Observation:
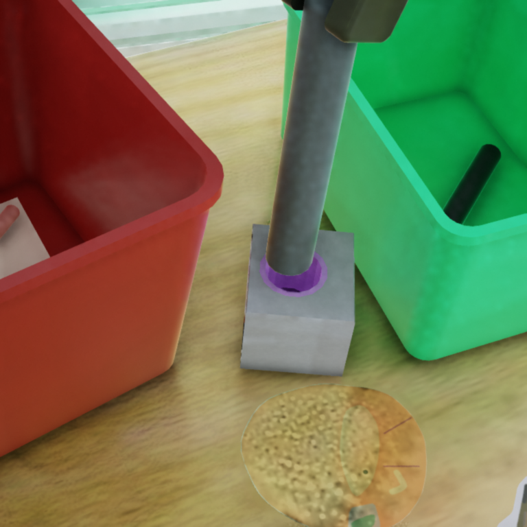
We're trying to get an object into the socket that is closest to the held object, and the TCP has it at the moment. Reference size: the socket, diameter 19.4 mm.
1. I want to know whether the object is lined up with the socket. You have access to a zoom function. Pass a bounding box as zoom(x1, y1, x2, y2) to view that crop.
zoom(160, 90, 410, 340)
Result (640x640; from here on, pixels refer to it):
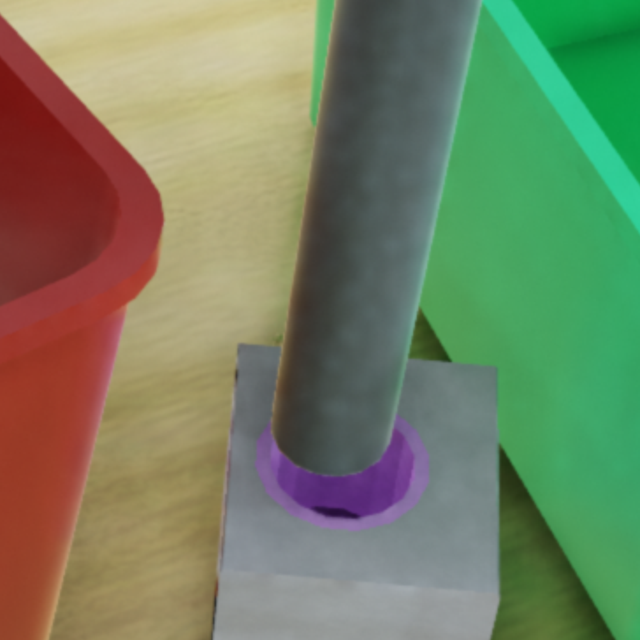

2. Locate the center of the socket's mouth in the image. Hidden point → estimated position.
(342, 461)

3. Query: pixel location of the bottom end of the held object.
(329, 436)

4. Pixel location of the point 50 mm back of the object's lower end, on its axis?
(379, 158)

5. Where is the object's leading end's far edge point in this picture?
(335, 392)

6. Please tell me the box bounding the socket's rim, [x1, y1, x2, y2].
[270, 406, 414, 518]

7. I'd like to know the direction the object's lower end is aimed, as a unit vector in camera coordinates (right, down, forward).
[-0.10, 0.65, 0.75]

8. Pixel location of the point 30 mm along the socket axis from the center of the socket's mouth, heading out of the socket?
(366, 309)

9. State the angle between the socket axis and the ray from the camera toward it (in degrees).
40 degrees

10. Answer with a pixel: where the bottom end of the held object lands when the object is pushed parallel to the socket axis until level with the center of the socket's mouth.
(323, 476)

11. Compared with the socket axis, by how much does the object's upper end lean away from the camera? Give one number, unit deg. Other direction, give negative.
1

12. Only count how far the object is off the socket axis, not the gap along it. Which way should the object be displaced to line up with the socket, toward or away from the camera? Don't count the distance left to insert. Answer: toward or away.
away

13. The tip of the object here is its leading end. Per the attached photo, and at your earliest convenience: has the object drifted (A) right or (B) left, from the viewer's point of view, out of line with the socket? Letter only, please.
B

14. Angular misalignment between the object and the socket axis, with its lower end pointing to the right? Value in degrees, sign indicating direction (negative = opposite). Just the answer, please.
-1
